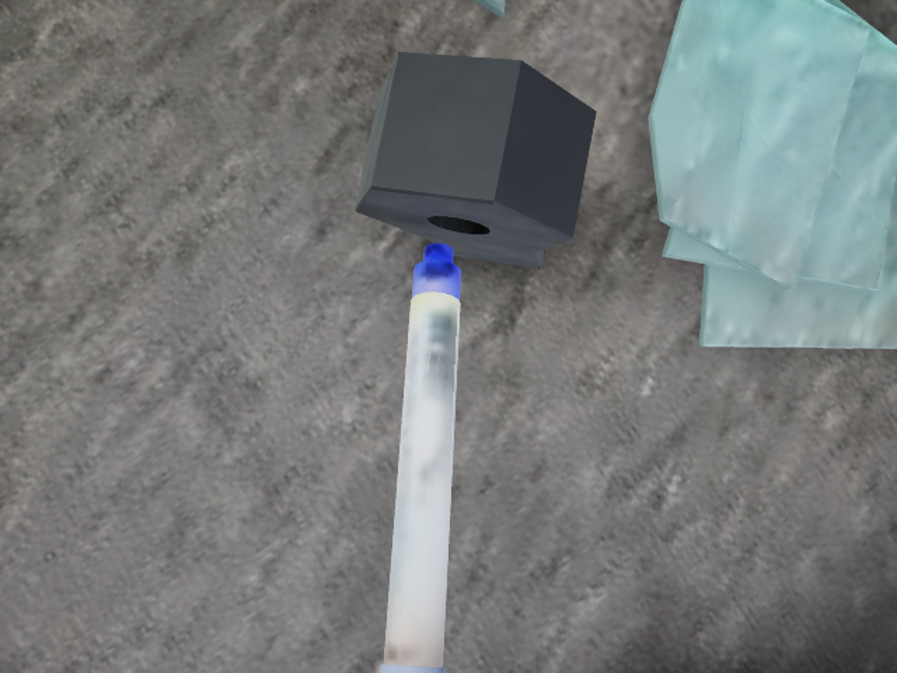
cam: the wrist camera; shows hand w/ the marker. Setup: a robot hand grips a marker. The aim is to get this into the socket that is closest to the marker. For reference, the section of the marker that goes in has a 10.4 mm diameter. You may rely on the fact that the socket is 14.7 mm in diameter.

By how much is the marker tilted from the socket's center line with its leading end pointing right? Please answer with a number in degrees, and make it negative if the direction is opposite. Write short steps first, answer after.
Leading end at (438, 250)
50 mm back along its center line: (425, 467)
If it were straight, that would be at (395, 468)
The difference has a component of 28.5 px right
At about 4.7 px/mm, that's 28.5 / 4.7 = 6.1 mm
Its rear end leans asin(6.1 / 50) = 7° that way, so its leading end points left
Answer: -7
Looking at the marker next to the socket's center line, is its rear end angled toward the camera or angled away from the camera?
toward
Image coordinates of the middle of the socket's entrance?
(458, 225)
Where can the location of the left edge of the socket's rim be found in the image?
(426, 219)
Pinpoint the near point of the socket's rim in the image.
(460, 218)
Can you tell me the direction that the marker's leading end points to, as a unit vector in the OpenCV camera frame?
[0.05, -0.92, 0.38]
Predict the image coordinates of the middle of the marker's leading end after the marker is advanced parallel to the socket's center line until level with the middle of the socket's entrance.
(444, 221)
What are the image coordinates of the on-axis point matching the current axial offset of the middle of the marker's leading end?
(453, 254)
